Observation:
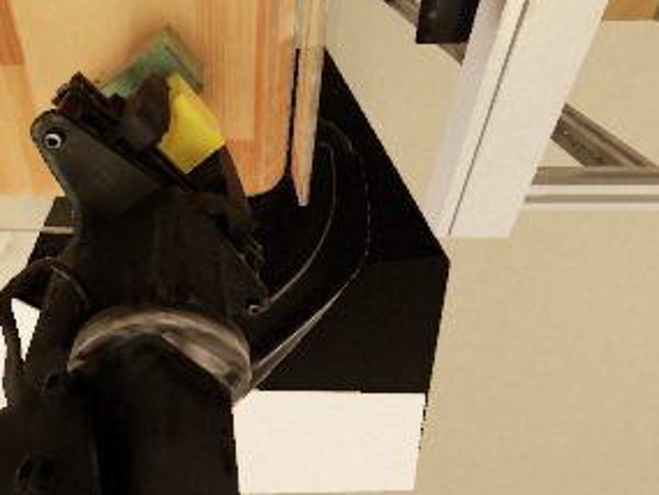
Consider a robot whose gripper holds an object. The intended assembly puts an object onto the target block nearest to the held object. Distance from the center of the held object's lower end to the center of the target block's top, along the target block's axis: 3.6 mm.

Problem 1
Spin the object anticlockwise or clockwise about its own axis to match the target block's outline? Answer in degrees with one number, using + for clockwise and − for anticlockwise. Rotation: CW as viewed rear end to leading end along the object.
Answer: -1

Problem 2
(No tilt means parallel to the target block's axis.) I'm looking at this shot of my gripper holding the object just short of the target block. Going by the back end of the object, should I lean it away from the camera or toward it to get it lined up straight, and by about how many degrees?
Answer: Away from the camera, 10°

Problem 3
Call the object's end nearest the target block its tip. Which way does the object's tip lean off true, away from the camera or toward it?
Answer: Away

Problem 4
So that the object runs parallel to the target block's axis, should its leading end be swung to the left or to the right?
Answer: right

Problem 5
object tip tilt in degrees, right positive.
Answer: -9

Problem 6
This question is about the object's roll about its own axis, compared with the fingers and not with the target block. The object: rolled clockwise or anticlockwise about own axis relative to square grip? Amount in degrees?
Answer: 2° clockwise

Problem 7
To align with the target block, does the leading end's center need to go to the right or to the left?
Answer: left

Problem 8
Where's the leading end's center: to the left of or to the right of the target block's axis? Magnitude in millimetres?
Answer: 18.2 mm right
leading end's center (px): (171, 113)
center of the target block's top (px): (133, 103)
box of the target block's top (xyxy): [65, 41, 205, 156]
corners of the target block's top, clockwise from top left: (65, 115), (163, 41), (205, 90), (107, 156)
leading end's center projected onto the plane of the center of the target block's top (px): (172, 109)
